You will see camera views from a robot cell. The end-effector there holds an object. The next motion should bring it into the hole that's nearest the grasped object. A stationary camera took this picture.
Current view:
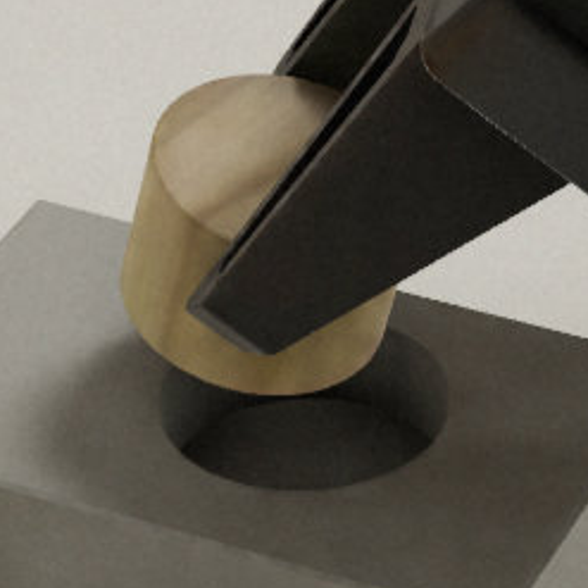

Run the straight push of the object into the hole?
Not yet. Swing the object's tail end 13° to the left and 8° further from the camera, pivoting on its leading end. Shift the object 6 mm to the right and 4 mm nearer to the camera. Then guide it straight in.
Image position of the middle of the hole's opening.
(304, 399)
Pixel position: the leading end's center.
(252, 300)
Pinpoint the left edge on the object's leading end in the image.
(119, 284)
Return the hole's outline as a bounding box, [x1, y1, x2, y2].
[158, 313, 450, 490]
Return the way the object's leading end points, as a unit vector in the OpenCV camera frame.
[-0.19, 0.74, 0.64]
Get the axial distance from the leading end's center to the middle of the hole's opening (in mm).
12 mm
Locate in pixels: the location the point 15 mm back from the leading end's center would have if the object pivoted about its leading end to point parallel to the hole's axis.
(247, 193)
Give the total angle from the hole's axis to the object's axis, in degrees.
15°
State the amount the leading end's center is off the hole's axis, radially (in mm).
7 mm
